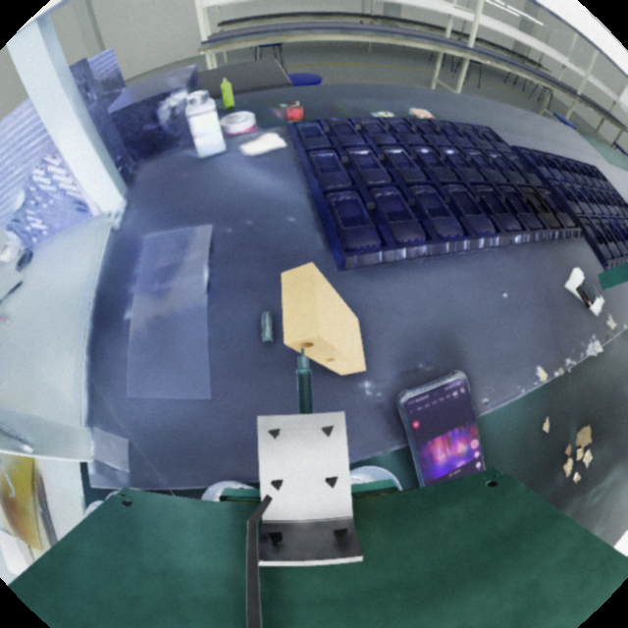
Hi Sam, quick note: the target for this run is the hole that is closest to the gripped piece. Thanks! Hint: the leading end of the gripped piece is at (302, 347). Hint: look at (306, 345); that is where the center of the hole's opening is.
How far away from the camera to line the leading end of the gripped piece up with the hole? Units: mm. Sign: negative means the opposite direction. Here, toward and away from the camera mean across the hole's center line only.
3
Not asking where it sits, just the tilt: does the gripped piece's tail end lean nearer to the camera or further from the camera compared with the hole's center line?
Further
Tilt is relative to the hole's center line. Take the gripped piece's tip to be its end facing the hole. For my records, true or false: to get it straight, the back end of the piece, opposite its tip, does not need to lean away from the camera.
True
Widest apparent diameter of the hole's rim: 15 px
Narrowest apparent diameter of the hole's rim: 5 px
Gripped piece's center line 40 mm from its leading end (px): (306, 409)
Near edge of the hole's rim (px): (306, 342)
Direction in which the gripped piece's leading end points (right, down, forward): [-0.06, -0.98, 0.21]
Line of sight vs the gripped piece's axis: 84.7°
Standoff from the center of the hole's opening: 3 mm
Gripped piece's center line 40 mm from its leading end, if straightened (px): (307, 409)
